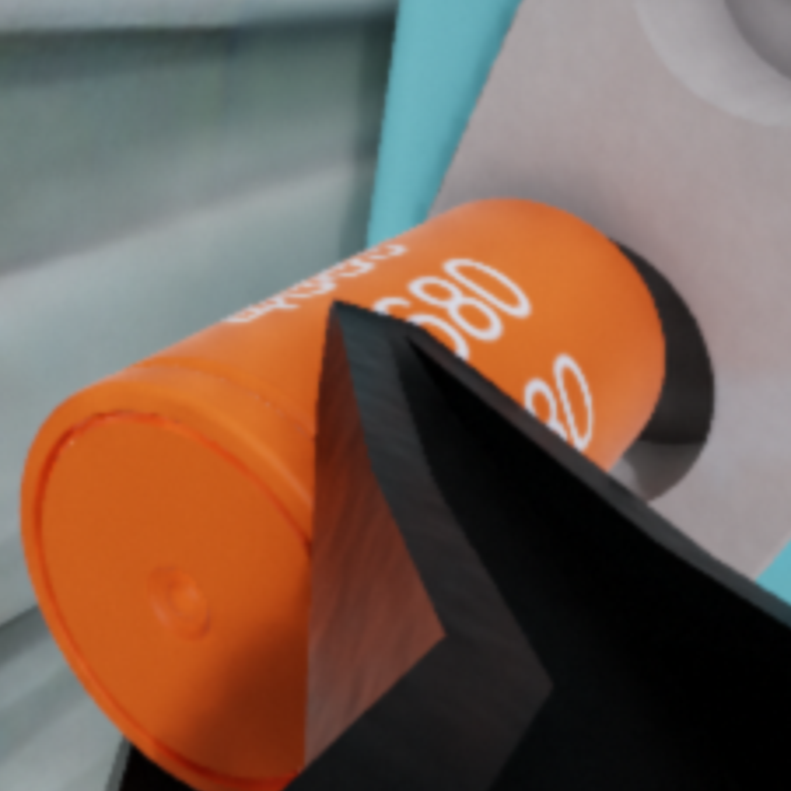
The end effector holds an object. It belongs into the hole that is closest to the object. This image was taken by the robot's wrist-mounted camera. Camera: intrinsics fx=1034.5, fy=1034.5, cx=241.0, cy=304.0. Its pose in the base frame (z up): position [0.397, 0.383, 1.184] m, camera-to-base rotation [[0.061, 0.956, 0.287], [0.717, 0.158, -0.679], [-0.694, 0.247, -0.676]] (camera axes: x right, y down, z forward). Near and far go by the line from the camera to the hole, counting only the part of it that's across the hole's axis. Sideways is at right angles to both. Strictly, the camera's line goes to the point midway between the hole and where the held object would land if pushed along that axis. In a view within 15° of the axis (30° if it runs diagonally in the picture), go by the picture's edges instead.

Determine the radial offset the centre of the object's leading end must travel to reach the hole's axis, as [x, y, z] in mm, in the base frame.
[5.3, 6.1, 0.0]
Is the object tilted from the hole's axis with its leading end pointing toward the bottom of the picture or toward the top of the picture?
up
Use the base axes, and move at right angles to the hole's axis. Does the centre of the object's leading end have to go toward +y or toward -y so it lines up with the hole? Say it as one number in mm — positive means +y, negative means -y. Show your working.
Move toward the bottom of the picture ≈ 7.9 mm, along [0.80, 0.60, 0.00]
Move away from the viewer ≈ -1.7 mm, along [0.60, -0.80, 0.00]
y: 7.9 × 0.6 + -1.7 × -0.8 = 6.1 mm
Answer: 6.1
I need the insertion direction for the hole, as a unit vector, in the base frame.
[0.00, 0.00, -1.00]
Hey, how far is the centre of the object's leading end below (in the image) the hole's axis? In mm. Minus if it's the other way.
-7.9
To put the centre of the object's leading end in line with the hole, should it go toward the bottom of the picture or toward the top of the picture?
down
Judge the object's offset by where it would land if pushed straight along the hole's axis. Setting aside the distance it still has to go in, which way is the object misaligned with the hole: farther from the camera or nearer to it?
Farther
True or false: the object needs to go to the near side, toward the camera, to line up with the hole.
True
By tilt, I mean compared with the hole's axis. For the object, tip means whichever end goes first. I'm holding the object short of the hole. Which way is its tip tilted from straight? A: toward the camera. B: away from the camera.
B
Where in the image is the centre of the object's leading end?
(516, 339)
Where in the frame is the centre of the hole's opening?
(561, 371)
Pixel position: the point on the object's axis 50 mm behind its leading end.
(353, 466)
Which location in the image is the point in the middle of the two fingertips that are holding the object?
(297, 463)
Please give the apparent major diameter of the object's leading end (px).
296 px
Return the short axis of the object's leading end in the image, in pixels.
256 px
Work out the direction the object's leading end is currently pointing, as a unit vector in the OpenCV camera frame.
[0.60, -0.29, 0.75]
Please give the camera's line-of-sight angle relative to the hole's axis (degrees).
33 deg
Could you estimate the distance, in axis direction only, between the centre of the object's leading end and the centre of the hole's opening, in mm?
3.5 mm
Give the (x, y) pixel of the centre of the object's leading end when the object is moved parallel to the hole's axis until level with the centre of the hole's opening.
(527, 333)
